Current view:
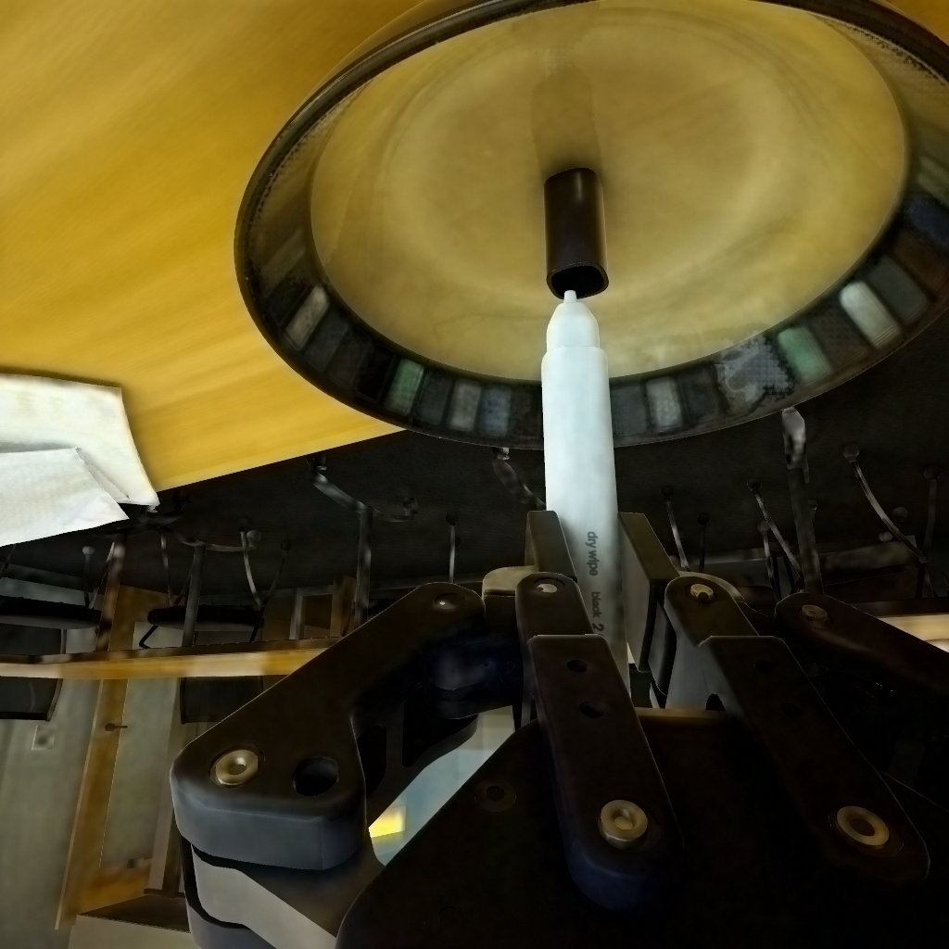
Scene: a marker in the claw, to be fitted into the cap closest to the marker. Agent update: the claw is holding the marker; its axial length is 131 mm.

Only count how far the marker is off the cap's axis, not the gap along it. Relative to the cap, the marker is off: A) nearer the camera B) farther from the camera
A
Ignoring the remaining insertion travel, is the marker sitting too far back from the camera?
No.
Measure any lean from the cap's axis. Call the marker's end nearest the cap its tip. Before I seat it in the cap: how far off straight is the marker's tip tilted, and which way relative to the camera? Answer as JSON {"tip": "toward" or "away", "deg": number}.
{"tip": "away", "deg": 4.3}
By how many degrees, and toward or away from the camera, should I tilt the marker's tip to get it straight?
4.3 degrees, toward the camera.
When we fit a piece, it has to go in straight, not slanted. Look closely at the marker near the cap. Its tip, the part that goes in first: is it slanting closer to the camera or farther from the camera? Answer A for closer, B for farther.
B
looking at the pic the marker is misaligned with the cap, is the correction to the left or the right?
to the right
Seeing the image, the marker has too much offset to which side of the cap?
The left
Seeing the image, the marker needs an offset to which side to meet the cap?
The right
